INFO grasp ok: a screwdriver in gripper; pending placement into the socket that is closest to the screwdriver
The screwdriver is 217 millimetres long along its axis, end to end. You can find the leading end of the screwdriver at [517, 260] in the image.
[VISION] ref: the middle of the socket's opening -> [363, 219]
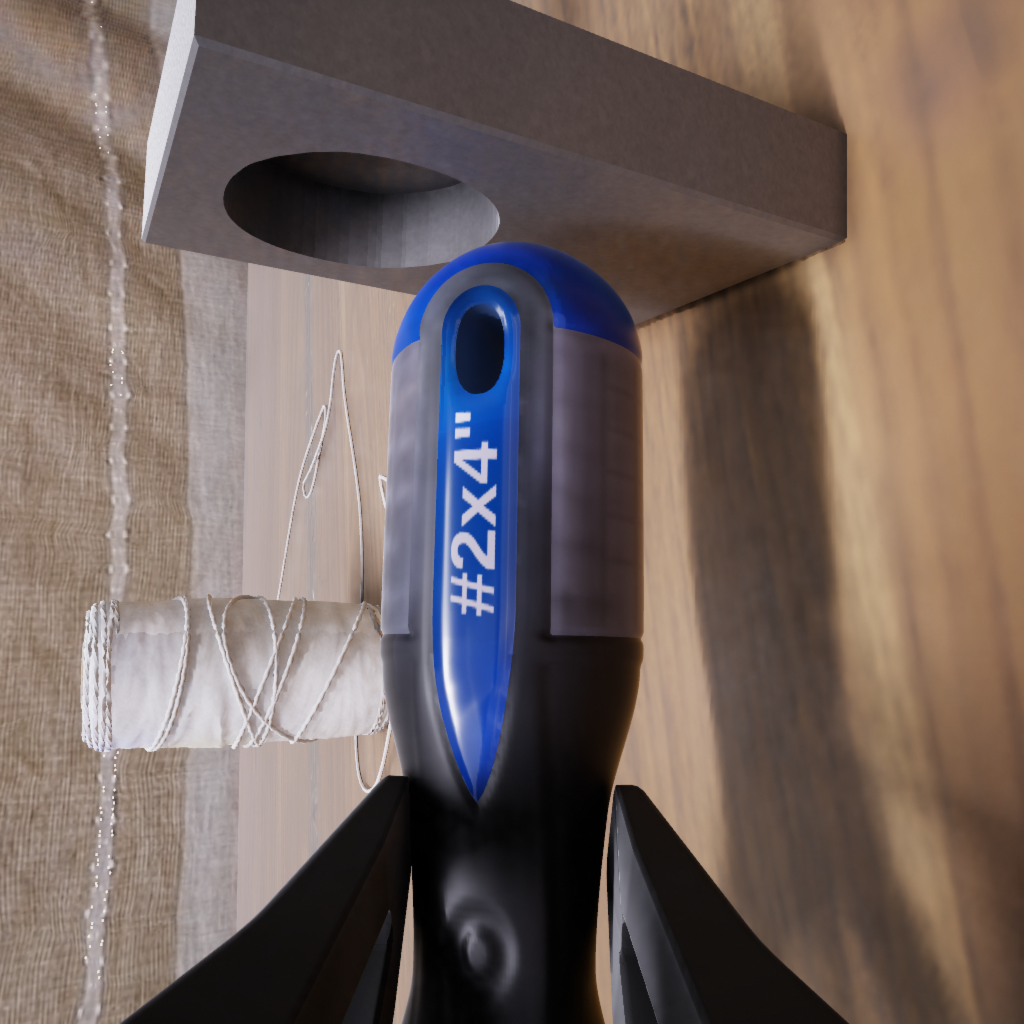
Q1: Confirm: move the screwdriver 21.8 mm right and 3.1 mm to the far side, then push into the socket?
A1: No. That move goes the wrong way. Swing the screwdriver's back end 6° to the far side, pivoting on its leading end. Shift the screwdriver 21.8 mm left and 3.1 mm to the far side. Then push it straight in.
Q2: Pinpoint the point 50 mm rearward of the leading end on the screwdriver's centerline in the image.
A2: [510, 619]
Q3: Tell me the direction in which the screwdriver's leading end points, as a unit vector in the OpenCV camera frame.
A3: [0.02, -0.98, 0.17]
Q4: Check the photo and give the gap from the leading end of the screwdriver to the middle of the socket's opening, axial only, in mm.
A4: 5.8 mm
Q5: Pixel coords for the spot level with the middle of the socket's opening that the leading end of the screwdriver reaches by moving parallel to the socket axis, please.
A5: [519, 220]
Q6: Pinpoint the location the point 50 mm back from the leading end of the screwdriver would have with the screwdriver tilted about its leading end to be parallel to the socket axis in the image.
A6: [507, 619]
